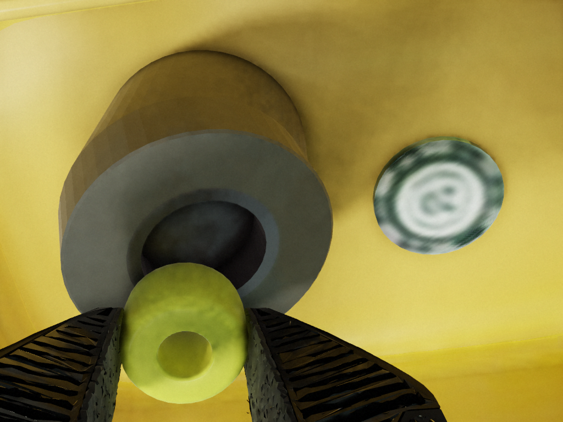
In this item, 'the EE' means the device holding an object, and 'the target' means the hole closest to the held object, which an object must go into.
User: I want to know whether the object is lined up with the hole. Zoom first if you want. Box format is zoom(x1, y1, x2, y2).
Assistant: zoom(30, 132, 320, 422)
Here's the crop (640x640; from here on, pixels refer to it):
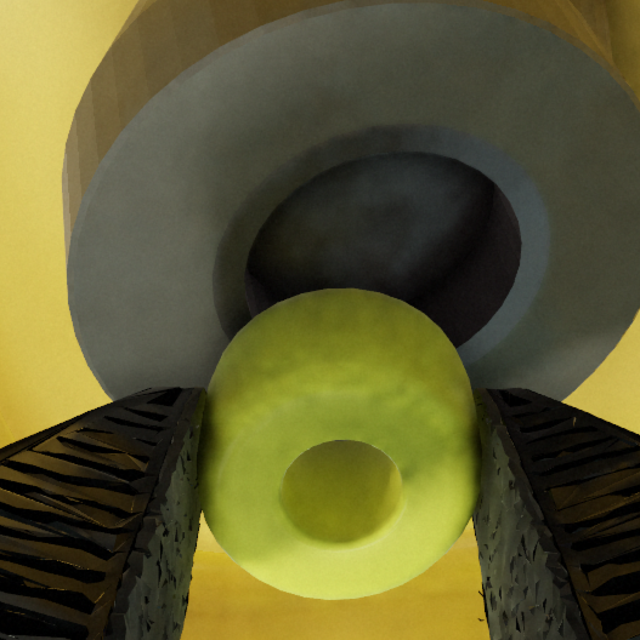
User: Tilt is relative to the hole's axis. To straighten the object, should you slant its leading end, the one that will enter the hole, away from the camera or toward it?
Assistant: toward
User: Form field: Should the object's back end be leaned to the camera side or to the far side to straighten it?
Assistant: The back end should be leaned 14° to the far side.
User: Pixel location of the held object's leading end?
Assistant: (340, 392)
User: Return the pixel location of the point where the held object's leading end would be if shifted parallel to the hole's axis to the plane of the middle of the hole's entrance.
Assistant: (331, 358)
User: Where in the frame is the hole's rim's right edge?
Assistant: (520, 227)
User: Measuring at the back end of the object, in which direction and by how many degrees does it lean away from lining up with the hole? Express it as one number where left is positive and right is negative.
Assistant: +7°
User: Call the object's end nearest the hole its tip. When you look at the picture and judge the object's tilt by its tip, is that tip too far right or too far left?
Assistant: The tip is too far right.
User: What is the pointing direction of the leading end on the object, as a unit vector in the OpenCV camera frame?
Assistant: [-0.14, -0.37, 0.92]
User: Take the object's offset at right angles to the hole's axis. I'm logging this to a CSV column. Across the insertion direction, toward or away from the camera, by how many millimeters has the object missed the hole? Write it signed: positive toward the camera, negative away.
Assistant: -9.9
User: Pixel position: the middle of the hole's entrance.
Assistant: (386, 269)
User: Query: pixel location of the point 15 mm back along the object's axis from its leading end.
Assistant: (341, 470)
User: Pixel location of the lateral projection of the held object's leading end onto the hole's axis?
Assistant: (397, 301)
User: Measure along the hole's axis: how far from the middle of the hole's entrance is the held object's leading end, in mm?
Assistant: 5.6 mm
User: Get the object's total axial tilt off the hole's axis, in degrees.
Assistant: 15°
